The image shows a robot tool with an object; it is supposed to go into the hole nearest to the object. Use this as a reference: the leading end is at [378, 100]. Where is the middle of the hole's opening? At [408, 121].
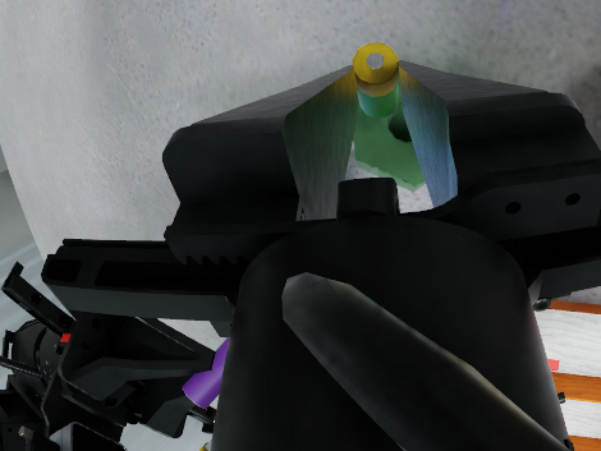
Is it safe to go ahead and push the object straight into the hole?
Not yet. Shift the object 13.8 mm to the right and 5.5 mm toward the viewer. Then push it straight in.
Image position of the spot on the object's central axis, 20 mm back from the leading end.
[377, 85]
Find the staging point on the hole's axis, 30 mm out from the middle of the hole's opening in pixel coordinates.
[411, 102]
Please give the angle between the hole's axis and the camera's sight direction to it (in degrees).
15
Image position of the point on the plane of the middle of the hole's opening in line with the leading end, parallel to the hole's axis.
[379, 109]
